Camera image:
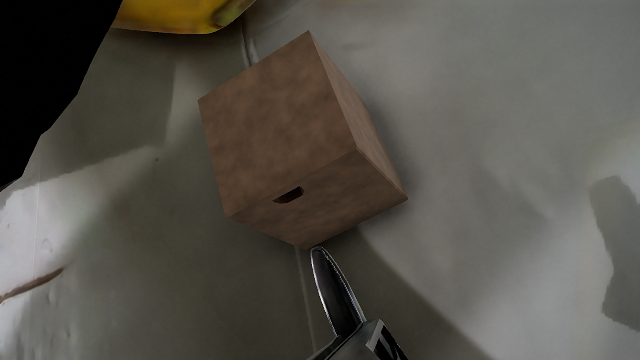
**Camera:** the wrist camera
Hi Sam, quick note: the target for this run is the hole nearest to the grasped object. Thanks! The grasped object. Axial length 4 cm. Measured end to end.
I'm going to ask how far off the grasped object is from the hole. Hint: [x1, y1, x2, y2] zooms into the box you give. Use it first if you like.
[210, 100, 470, 360]
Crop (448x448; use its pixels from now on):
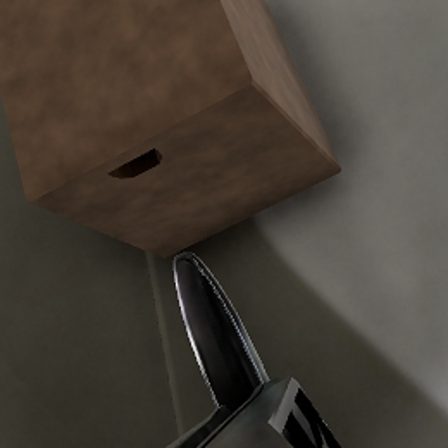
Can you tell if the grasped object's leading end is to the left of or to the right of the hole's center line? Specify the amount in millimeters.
Right, 2.5 mm
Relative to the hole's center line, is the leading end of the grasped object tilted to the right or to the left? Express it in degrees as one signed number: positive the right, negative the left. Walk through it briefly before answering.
Leading end at [185, 254]
10 mm back along its center line: [215, 324]
If it were straight, that would be at [209, 325]
The difference has a component of 6.9 px to the right
At about 7.77 px/mm, that's 6.9 / 7.77 = 0.9 mm
Its rear end leans asin(0.9 / 10) = 5° that way, so its leading end points to the left
Answer: -5
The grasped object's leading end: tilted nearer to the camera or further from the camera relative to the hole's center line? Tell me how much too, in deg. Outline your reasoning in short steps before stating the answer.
Leading end at [185, 254]
10 mm back along its center line: [215, 324]
If it were straight, that would be at [209, 325]
The difference has a component of 2.5 px further from the camera
At about 2.04 px/mm, that's 2.5 / 2.04 = 1.2 mm
Its rear end leans asin(1.2 / 10) = 7° that way, so its leading end points nearer to the camera
Answer: Nearer, 7 degrees
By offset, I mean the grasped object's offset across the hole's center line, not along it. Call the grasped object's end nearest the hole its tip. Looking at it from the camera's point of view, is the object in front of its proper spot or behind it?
front
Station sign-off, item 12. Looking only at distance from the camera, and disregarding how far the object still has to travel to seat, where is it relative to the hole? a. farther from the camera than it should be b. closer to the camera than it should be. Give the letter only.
b
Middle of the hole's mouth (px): [138, 166]
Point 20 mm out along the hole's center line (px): [176, 285]
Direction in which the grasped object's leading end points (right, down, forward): [-0.39, -0.85, 0.34]
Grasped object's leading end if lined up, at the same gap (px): [175, 280]
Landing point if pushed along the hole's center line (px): [146, 134]
